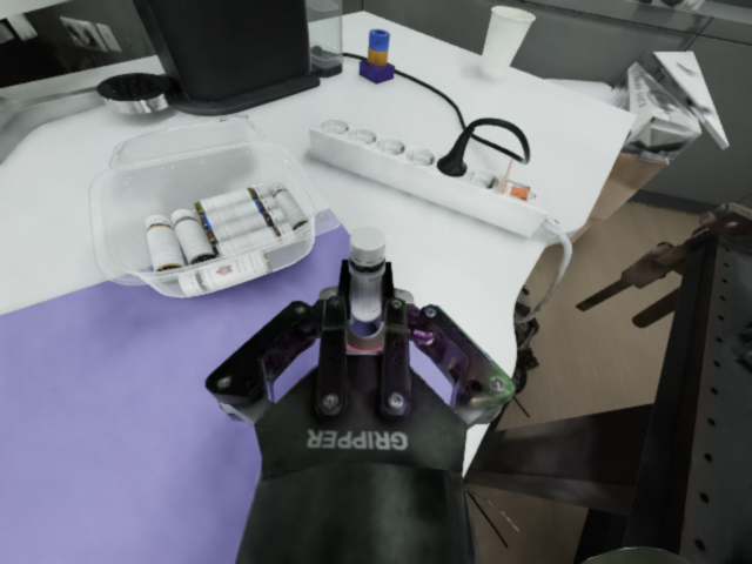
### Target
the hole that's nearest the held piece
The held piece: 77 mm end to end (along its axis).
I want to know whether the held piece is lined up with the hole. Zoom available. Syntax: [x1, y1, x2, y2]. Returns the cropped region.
[290, 240, 440, 390]
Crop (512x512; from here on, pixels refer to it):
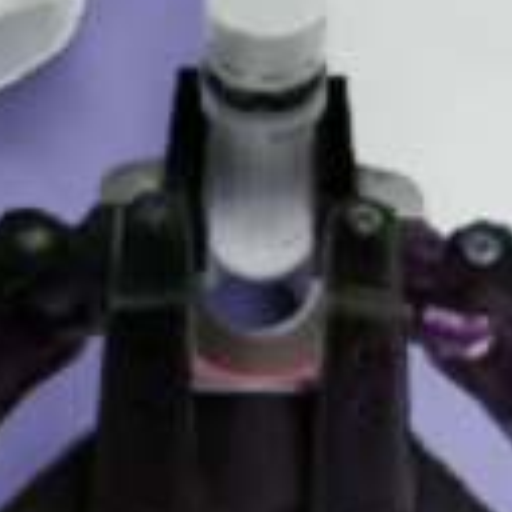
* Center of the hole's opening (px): [260, 278]
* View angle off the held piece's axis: 34°
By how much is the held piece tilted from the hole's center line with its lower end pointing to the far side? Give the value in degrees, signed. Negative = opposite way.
-6
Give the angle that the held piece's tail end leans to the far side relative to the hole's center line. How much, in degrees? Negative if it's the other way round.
+6
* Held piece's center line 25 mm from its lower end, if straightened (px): [267, 191]
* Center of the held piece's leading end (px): [259, 245]
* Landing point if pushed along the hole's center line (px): [253, 279]
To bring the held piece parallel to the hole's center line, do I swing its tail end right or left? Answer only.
Right
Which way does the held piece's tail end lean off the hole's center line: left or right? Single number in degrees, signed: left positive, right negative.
+4
